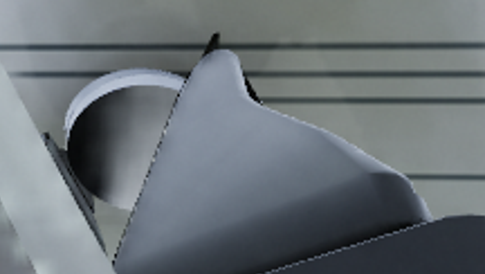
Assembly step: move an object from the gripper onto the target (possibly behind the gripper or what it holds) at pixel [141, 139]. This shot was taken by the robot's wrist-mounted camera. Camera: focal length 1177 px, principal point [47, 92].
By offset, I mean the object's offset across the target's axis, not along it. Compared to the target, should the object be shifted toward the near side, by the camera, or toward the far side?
Toward the far side, 2 mm.

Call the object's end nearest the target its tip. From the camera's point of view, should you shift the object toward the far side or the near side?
The far side

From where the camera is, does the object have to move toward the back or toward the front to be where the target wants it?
back

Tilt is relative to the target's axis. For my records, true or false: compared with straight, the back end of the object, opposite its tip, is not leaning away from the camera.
True

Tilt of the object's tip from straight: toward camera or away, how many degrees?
Away, 5°

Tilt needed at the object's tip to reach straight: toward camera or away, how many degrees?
Toward, 5°
